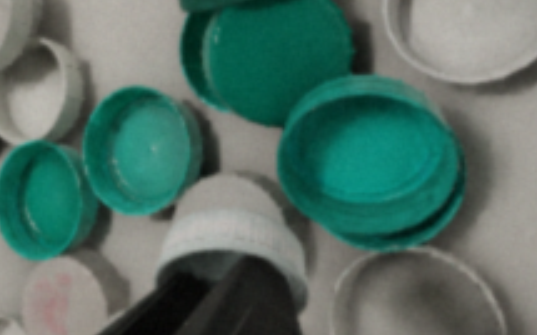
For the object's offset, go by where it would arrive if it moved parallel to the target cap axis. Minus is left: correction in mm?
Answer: 25.4 mm
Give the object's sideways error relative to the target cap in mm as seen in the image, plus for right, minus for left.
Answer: -25.4 mm
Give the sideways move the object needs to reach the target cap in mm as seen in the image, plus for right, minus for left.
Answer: +25.4 mm
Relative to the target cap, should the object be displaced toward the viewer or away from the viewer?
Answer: Away from the viewer
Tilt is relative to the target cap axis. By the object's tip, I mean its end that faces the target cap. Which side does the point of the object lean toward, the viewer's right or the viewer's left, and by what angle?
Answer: The viewer's left, 4.8°
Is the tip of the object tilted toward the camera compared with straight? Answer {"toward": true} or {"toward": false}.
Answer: {"toward": true}
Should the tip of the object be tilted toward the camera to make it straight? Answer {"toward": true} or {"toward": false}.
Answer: {"toward": false}
